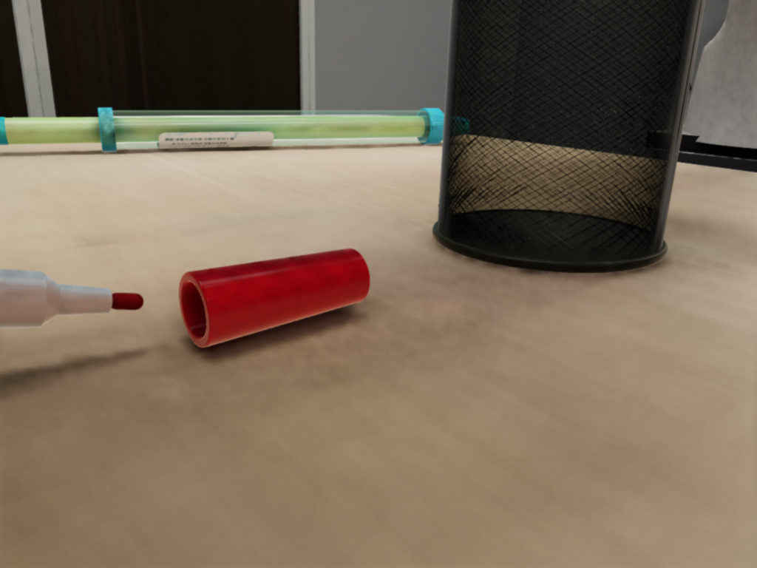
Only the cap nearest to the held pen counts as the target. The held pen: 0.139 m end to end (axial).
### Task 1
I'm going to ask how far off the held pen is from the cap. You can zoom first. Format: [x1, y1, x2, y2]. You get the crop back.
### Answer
[0, 160, 290, 450]
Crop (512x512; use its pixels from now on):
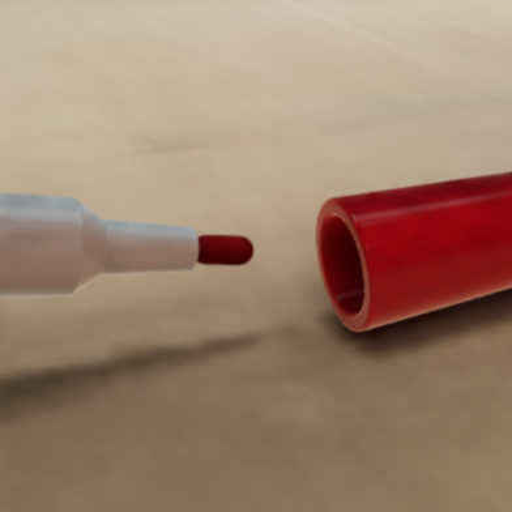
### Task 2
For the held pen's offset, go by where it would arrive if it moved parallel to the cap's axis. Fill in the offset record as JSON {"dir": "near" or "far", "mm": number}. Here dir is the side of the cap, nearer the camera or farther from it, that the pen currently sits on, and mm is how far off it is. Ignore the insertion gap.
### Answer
{"dir": "far", "mm": 6}
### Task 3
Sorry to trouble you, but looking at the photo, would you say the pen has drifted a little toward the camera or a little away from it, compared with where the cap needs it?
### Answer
away
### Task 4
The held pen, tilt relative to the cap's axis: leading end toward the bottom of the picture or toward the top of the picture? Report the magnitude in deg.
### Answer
13 degrees down
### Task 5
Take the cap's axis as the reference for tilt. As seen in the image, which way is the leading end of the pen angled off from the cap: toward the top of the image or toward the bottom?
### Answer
bottom
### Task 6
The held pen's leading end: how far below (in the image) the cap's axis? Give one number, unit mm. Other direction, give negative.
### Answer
-4
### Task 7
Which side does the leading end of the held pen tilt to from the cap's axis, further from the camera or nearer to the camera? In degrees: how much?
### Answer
4 degrees further
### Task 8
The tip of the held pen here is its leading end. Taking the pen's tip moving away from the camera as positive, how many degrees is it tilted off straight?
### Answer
4°
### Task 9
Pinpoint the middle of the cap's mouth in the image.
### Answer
(341, 265)
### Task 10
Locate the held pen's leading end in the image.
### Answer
(252, 250)
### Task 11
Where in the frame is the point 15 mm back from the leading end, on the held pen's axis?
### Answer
(119, 247)
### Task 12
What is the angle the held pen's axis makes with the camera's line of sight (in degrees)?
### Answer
70
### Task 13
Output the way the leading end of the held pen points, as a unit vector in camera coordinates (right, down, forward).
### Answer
[0.77, 0.04, 0.64]
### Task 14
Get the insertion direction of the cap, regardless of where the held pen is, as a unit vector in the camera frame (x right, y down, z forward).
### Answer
[0.78, -0.19, 0.59]
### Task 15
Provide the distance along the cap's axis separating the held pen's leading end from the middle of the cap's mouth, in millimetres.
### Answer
8
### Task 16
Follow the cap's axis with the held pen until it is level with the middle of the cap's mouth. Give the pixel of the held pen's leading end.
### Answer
(318, 237)
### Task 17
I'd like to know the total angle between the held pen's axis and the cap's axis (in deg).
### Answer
13
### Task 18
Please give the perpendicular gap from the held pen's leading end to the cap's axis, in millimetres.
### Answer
7
